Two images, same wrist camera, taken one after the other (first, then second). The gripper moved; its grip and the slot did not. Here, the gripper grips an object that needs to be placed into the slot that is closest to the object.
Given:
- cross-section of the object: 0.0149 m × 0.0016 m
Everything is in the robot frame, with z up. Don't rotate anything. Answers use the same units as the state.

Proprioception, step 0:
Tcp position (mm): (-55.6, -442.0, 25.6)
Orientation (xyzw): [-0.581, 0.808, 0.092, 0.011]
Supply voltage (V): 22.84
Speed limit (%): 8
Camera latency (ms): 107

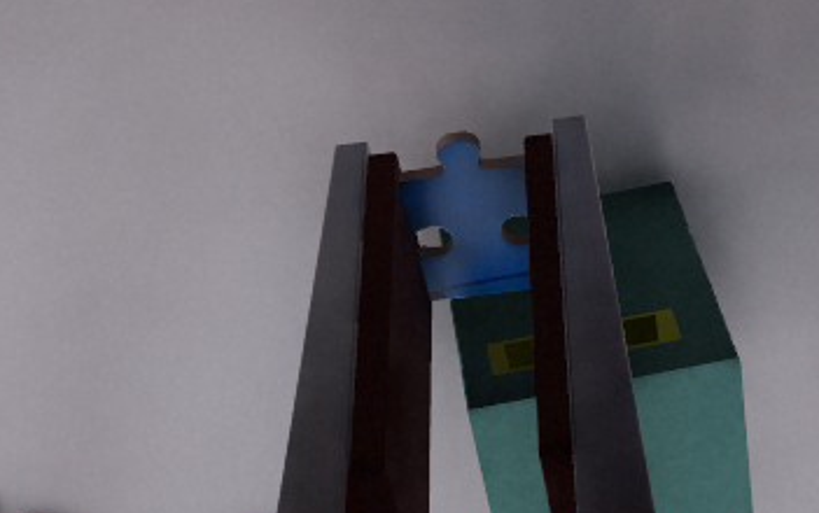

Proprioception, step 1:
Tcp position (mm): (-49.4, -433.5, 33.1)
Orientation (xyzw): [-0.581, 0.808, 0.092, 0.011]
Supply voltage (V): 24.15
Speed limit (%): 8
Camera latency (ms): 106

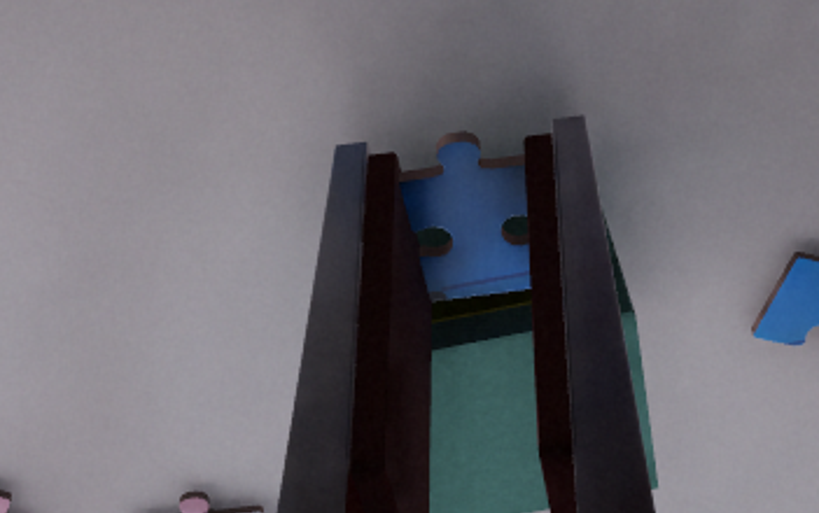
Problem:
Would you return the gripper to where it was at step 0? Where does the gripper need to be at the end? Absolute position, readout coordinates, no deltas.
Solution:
(-55.6, -442.0, 25.6)
